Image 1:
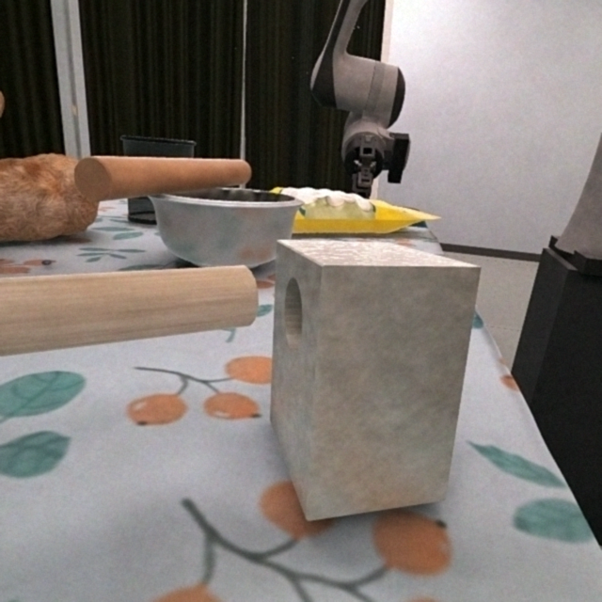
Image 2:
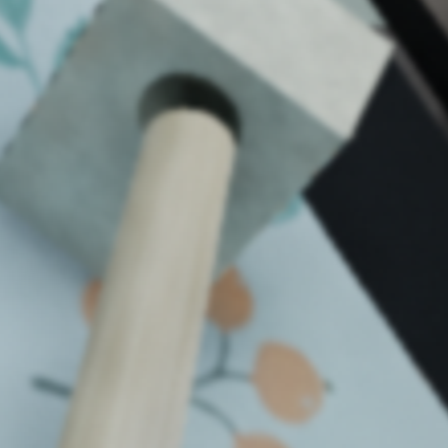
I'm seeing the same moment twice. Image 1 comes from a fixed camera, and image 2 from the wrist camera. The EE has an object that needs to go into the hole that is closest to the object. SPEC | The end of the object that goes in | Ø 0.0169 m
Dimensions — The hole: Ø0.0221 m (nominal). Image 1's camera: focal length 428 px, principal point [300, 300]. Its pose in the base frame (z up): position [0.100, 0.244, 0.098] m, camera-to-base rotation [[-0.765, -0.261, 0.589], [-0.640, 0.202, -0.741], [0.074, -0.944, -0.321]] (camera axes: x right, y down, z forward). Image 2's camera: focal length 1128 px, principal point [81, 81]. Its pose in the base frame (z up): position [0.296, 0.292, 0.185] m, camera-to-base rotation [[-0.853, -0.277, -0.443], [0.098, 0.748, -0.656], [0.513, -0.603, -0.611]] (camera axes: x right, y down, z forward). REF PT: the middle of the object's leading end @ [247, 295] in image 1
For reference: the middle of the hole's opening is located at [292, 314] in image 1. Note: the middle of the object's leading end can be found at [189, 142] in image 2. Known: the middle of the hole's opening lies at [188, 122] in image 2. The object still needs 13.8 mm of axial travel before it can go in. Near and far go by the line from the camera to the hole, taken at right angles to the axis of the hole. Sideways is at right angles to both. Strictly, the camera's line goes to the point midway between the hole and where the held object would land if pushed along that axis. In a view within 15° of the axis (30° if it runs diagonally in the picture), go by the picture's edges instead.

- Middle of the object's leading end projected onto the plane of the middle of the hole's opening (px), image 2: [213, 108]
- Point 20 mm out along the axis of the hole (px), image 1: [224, 316]
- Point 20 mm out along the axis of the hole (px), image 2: [151, 173]
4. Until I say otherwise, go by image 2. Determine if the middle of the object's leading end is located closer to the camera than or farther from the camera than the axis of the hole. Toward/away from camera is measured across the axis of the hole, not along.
Closer
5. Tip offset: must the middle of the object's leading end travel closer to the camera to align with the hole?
No
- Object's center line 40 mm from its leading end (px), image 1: [89, 309]
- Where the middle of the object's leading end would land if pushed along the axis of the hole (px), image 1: [295, 295]
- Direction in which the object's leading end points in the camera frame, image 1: [0.87, -0.09, 0.48]
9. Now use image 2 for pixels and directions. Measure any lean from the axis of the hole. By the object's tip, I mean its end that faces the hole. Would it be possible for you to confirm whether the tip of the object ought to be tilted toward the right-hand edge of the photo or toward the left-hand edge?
It ought to be tilted toward the right-hand edge.
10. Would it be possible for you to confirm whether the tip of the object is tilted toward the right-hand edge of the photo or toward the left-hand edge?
It is tilted toward the left-hand edge.
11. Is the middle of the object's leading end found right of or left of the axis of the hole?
Right
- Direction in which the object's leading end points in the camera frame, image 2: [0.22, -0.59, 0.78]
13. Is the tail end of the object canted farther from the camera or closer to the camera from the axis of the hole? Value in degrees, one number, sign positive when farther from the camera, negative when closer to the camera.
2
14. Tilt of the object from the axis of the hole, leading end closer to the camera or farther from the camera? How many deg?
Closer, 2 deg
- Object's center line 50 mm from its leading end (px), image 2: [142, 350]
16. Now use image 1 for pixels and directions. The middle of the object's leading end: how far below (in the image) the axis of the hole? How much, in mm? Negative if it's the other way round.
-5.6
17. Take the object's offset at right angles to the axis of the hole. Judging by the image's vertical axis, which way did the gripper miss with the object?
Up
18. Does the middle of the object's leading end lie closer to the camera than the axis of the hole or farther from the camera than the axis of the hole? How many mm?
Closer, 3.7 mm
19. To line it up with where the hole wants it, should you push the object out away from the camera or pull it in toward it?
Push out
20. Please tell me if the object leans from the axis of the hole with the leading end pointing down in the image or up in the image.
Up
